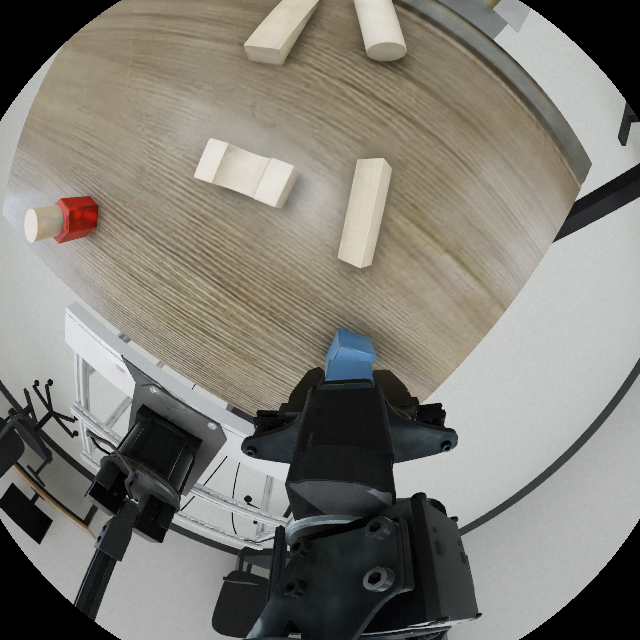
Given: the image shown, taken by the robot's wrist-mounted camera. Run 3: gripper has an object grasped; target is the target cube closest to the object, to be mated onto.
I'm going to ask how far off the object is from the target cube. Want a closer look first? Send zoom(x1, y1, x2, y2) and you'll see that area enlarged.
zoom(270, 320, 390, 440)
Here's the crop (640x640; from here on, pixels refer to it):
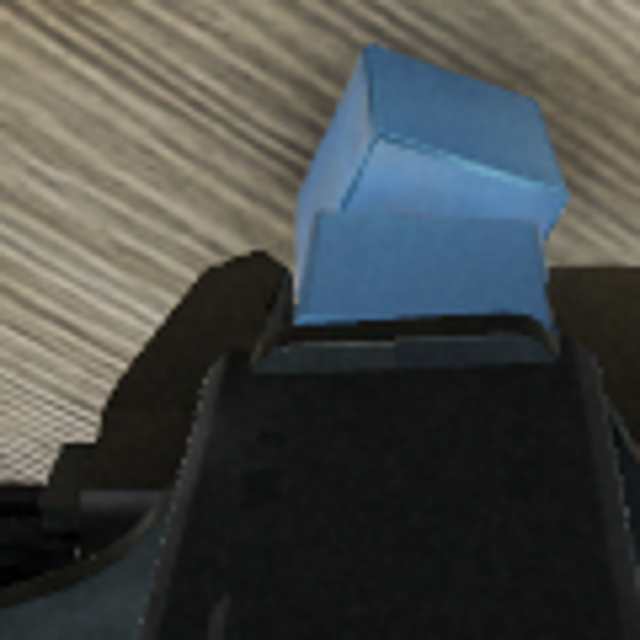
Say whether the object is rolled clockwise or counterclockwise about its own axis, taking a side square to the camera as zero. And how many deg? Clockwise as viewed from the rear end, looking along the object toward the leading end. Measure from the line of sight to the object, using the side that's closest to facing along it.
clockwise, 3°
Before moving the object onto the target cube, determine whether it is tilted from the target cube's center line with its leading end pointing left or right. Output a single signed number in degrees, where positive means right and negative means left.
3
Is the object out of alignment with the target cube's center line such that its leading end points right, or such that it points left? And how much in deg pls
right, 3°
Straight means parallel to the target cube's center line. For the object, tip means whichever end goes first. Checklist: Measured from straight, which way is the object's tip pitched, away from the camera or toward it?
The tip is pitched 8° away from the camera.
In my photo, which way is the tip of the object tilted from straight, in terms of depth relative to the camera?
Away from the camera
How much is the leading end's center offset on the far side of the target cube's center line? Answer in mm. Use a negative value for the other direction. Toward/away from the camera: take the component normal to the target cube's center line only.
-0.5
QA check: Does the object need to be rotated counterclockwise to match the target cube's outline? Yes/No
No
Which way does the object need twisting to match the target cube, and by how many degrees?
Clockwise, 20°
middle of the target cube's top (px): (431, 252)
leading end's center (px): (420, 310)
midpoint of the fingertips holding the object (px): (420, 336)
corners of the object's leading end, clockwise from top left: (311, 207), (541, 217), (521, 406), (305, 396)
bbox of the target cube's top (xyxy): [292, 129, 574, 361]
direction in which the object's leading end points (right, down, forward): [0.10, -0.27, 0.96]
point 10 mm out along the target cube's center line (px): (437, 293)
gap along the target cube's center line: 14.1 mm
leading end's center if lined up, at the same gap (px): (440, 311)
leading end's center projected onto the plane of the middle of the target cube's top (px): (412, 251)
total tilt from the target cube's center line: 9°
